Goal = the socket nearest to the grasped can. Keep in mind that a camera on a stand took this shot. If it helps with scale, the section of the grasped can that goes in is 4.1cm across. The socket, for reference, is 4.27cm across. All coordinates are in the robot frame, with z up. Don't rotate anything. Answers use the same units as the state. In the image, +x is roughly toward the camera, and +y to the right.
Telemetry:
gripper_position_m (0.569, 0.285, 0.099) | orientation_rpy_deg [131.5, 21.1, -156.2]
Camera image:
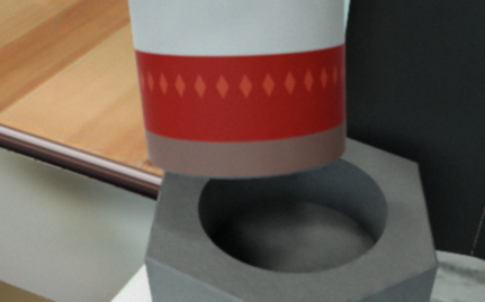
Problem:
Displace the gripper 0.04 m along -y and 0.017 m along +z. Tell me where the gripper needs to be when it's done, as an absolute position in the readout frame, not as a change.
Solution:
(0.569, 0.245, 0.116)
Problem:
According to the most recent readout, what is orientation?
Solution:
[131.5, 21.1, -156.2]
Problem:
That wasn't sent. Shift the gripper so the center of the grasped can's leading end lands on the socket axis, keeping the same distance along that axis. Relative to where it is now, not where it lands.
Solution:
(0.001, 0.010, 0.000)
